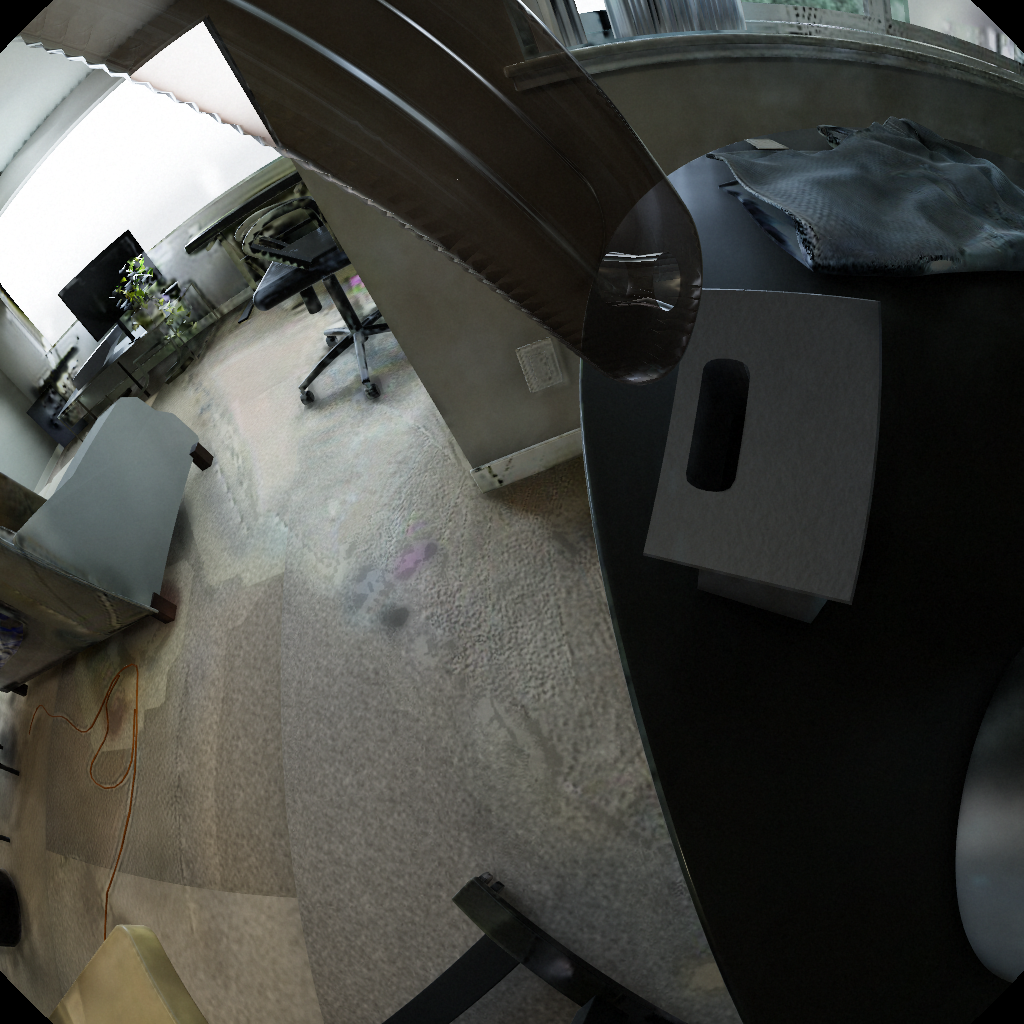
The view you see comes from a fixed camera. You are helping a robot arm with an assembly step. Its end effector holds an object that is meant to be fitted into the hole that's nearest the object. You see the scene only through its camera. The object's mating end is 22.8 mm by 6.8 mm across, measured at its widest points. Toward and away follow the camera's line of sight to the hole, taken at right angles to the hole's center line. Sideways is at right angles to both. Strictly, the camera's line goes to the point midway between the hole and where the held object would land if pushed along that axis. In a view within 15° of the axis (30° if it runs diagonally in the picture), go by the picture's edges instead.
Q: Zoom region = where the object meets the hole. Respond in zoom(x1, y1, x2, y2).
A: zoom(360, 90, 840, 570)
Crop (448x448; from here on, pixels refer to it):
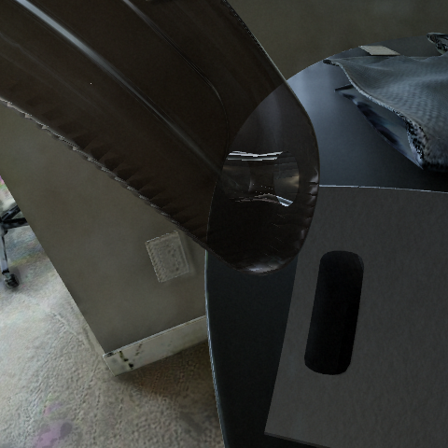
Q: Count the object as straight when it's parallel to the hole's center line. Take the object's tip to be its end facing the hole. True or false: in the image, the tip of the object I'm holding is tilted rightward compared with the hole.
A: True
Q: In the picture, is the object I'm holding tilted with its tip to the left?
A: No
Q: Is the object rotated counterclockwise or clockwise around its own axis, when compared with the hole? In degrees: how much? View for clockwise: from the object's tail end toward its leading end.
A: clockwise, 7 degrees
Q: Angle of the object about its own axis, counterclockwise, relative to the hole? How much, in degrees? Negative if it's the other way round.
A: -7
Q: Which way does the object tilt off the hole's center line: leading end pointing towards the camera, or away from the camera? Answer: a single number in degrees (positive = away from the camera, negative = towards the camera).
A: -3
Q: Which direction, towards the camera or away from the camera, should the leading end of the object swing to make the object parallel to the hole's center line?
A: away
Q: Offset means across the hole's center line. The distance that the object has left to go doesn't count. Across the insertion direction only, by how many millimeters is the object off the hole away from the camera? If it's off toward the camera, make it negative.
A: +2.1 mm
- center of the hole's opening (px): (335, 310)
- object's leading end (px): (295, 218)
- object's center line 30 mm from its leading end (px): (154, 61)
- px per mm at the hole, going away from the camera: 4.9
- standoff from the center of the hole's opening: 31.8 mm
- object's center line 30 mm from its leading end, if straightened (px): (179, 55)
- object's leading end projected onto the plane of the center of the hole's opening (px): (339, 296)
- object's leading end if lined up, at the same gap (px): (289, 237)
